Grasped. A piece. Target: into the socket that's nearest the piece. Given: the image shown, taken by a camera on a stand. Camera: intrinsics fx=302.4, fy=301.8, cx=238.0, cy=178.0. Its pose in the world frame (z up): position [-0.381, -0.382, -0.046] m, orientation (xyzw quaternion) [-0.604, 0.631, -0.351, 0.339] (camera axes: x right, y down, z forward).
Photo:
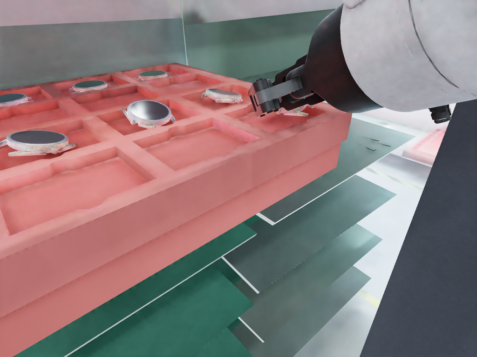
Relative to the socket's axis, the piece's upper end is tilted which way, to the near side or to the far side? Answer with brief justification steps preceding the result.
If it were straight, the piece would be seen about 72° from end-on
It's seen about 66° from end-on
Its upper end leans 72 - 66 = 6° to the near side, so its bottom points to the far side
Answer: near side
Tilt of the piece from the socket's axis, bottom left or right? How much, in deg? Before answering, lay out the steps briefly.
Bottom at [284, 107]
10 mm back along its center line: [286, 99]
If it were straight, that would be at [285, 98]
The difference has a component of 0.5 px right
At about 0.92 px/mm, that's 0.5 / 0.92 = 0.5 mm
Its upper end leans asin(0.5 / 10) = 3° that way, so its bottom points left
Answer: left, 3°
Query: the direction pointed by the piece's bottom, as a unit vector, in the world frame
[0.11, 0.04, -0.99]
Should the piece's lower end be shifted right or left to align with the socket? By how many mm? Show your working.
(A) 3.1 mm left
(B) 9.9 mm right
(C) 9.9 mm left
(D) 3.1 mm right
Bottom at [284, 107], socket at [275, 112]
Gap along the axis ≈ 4.0 mm
Pushed straight in, it lands at [284, 111]
Its miss has a component of 8.9 px right
Scale that way ≈ 0.9 px/mm
Offset = 8.9 / 0.9 = 9.9 mm
Answer: C
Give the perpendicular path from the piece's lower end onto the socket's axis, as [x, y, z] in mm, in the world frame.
[-5.8, 11.1, 0.0]
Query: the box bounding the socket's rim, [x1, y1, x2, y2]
[220, 96, 330, 134]
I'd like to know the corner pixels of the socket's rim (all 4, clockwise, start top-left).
[220, 113], [276, 96], [330, 112], [274, 134]
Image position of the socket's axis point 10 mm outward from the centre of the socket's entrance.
[276, 104]
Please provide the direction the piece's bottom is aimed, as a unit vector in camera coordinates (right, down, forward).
[-0.04, 0.79, 0.61]
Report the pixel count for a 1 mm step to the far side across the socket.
0.3
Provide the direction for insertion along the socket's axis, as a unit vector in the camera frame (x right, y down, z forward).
[0.00, 0.85, 0.52]
